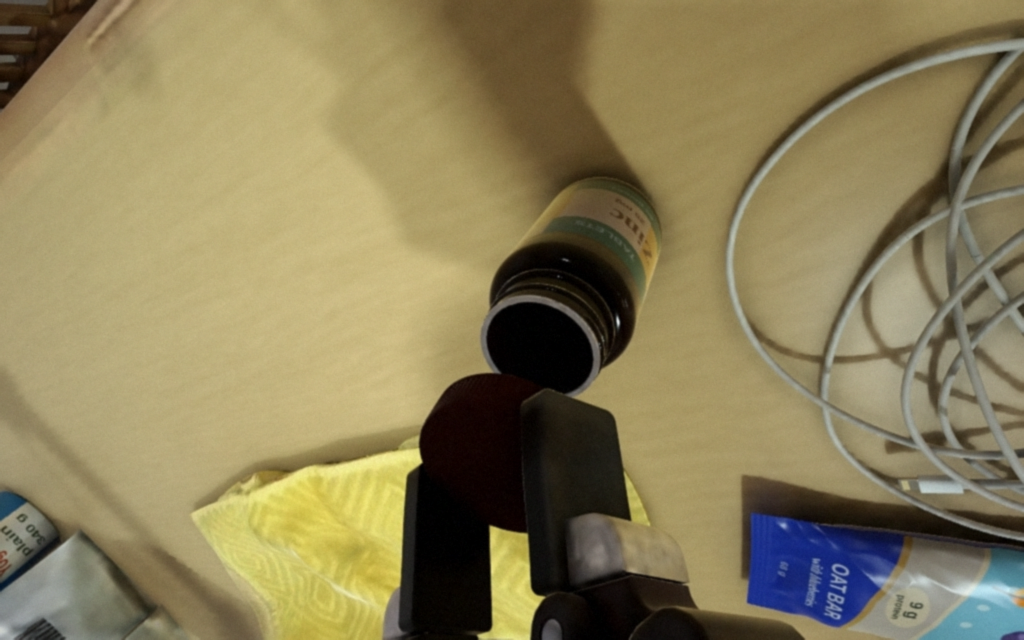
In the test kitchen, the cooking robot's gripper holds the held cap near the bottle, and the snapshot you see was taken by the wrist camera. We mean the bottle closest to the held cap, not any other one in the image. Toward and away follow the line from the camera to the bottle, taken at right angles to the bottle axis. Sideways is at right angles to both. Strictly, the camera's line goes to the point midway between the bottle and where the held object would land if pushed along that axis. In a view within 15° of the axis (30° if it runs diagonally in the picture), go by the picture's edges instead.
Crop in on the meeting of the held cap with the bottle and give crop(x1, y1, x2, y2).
crop(340, 170, 720, 550)
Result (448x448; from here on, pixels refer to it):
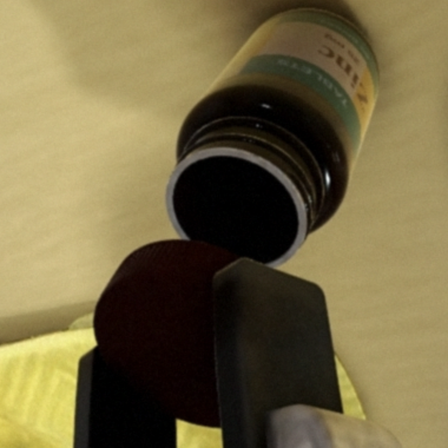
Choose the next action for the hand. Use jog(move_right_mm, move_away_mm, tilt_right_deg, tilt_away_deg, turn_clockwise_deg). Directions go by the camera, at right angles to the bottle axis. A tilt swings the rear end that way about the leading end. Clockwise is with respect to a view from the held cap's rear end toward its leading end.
jog(-5.1, -4.3, 0, -1, 0)
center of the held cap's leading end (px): (203, 320)
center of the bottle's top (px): (233, 214)
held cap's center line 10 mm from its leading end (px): (185, 355)
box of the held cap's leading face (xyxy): [113, 239, 302, 392]
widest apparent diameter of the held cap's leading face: 202 px
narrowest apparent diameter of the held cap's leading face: 135 px
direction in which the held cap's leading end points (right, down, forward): [0.35, -0.52, 0.78]
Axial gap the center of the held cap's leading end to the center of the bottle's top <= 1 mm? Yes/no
no
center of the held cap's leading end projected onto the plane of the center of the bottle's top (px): (245, 236)
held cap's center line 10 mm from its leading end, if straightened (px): (186, 354)
